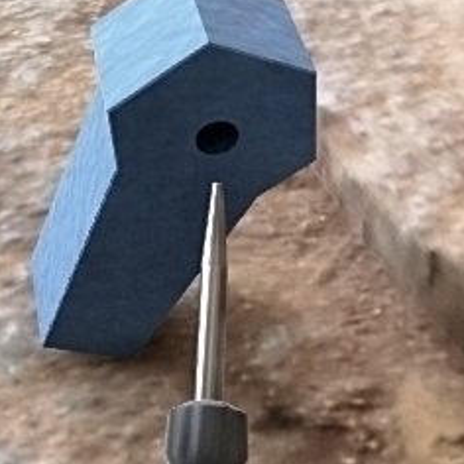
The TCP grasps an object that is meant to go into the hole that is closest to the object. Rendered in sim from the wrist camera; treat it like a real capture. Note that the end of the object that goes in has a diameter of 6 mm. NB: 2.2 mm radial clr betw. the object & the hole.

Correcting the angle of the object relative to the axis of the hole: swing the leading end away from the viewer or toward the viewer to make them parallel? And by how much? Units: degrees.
Away, 15°
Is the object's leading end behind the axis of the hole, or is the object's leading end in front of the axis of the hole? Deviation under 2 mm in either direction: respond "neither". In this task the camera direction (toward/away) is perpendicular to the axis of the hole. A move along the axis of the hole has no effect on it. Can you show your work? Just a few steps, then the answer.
Leading end at [217, 184], hole at [217, 138]
Gap along the axis ≈ 13.6 mm
Pushed straight in, it lands at [205, 144]
Its miss has a component of 2.6 px away from the viewer
Scale that way ≈ 3.12 px/mm
Offset = 2.6 / 3.12 = 0.8 mm
Final answer: neither
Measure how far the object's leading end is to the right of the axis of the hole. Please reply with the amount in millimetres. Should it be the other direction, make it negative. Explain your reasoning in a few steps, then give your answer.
Leading end at [217, 184], hole at [217, 138]
Gap along the axis ≈ 13.6 mm
Pushed straight in, it lands at [205, 144]
Its miss has a component of 13.0 px to the left
Scale that way ≈ 4.31 px/mm
Offset = 13.0 / 4.31 = 3.0 mm
Final answer: -3.0
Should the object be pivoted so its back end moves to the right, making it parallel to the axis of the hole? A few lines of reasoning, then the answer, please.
Leading end at [217, 184]
50 mm back along its center line: [208, 402]
If it were straight, that would be at [272, 364]
The difference has a component of 74.3 px to the left
At about 5.06 px/mm, that's 74.3 / 5.06 = 14.7 mm
Its back end leans asin(14.7 / 50) = 17° that way, so its leading end points to the right
Final answer: Yes
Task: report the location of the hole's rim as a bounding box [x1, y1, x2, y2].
[195, 121, 238, 154]
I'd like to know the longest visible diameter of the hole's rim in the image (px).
44 px
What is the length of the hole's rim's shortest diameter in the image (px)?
32 px
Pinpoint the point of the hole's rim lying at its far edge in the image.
[221, 153]
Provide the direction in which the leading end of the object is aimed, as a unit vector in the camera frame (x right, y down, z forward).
[0.03, -0.87, 0.49]
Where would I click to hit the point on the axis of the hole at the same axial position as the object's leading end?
[229, 178]
